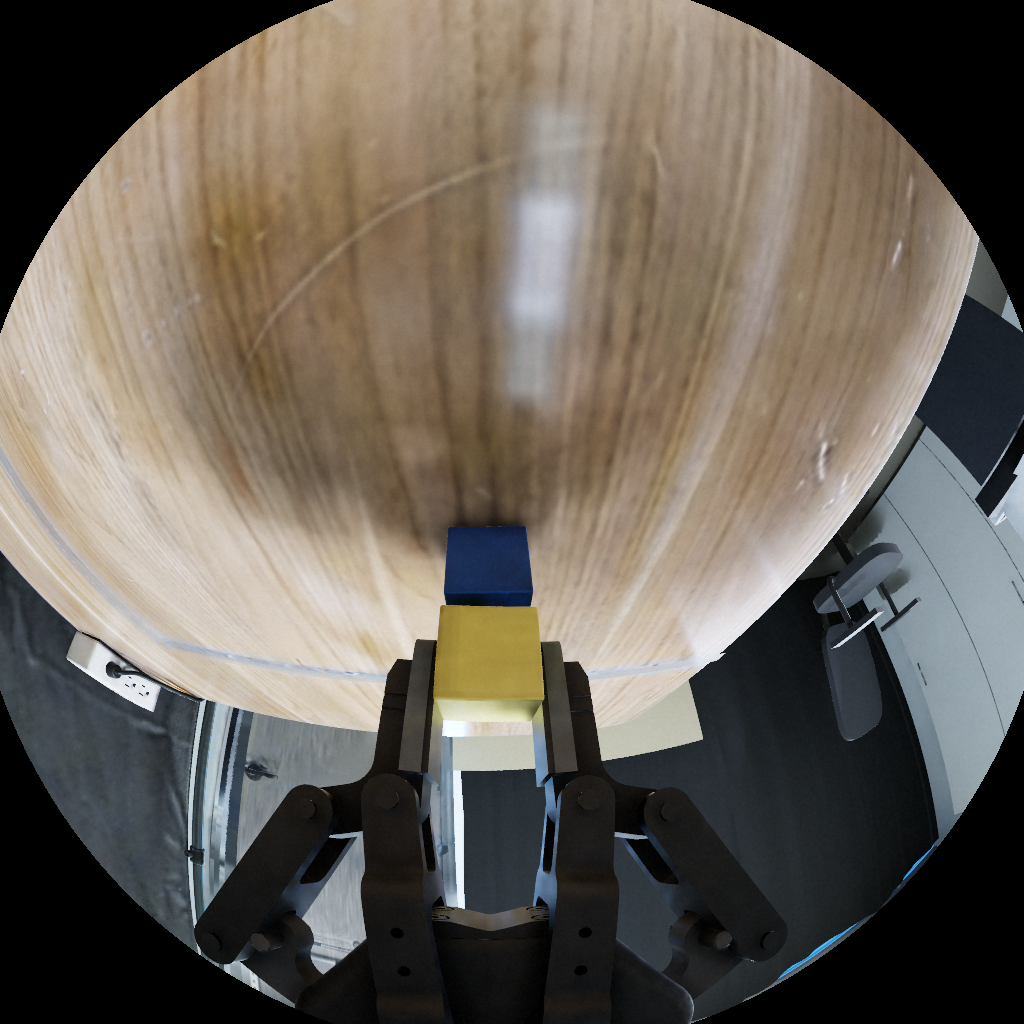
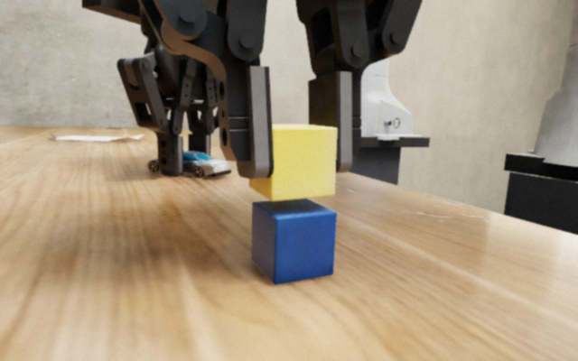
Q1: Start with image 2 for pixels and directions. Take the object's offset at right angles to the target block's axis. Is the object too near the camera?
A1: No
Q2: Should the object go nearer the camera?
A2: Yes
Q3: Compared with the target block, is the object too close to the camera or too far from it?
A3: Too far
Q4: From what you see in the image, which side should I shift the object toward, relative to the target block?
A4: The right
